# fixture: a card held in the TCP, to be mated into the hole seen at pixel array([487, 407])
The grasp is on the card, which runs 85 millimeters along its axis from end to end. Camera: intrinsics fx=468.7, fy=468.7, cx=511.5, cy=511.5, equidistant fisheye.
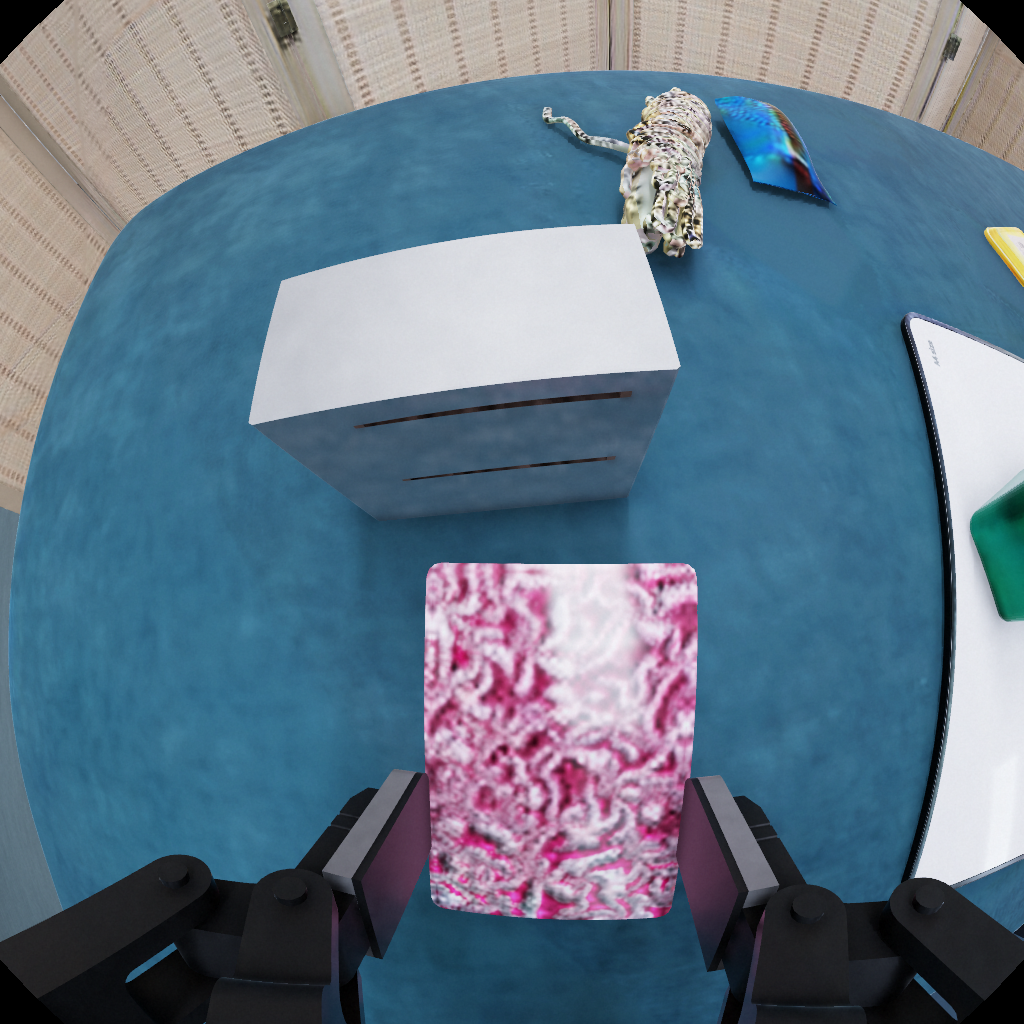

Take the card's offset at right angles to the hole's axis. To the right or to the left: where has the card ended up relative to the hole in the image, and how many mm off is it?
To the right, 12.8 mm

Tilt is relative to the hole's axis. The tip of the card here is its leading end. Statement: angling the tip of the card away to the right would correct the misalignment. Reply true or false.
false

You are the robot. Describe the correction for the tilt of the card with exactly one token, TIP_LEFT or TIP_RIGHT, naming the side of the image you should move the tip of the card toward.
TIP_LEFT

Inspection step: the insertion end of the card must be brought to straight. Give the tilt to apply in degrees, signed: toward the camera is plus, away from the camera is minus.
-6.5°

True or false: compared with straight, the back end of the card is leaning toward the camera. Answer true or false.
false

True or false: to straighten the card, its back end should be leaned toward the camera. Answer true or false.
true

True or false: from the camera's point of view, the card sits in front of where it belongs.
False

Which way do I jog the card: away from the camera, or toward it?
toward

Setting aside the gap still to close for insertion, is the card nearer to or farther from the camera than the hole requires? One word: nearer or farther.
farther
